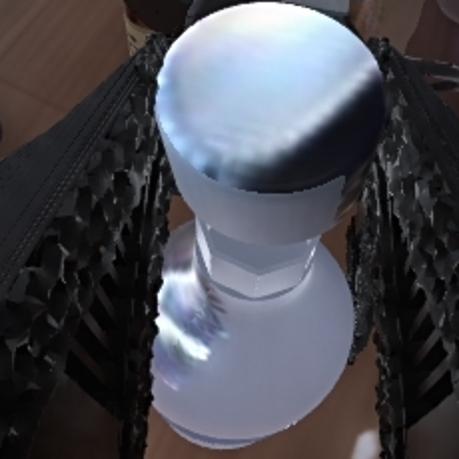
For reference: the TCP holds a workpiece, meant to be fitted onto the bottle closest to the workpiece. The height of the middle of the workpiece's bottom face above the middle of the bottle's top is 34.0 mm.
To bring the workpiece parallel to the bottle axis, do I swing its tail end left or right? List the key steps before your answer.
Bottom at [269, 155]
20 mm back along its center line: [269, 94]
If it were straight, that would be at [278, 91]
The difference has a component of 9.3 px left
At about 6.69 px/mm, that's 9.3 / 6.69 = 1.4 mm
Its tail end leans asin(1.4 / 20) = 4° that way, so its bottom points right
So: right
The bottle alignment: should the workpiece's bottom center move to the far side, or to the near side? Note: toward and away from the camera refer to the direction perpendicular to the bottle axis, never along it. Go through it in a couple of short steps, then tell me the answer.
Bottom at [269, 155], bottle at [259, 214]
Gap along the axis ≈ 34.0 mm
Pushed straight on, it lands at [259, 227]
Its miss has a component of 12.7 px to the near side
Scale that way ≈ 3.91 px/mm
Offset = 12.7 / 3.91 = 3.2 mm
So: far side
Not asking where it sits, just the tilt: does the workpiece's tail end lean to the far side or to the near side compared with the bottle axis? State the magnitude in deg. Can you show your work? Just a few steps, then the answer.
Bottom at [269, 155]
20 mm back along its center line: [269, 94]
If it were straight, that would be at [278, 91]
The difference has a component of 4.0 px to the near side
At about 5.33 px/mm, that's 4.0 / 5.33 = 0.8 mm
Its tail end leans asin(0.8 / 20) = 2° that way, so its bottom points to the far side
So: 2 degrees to the near side
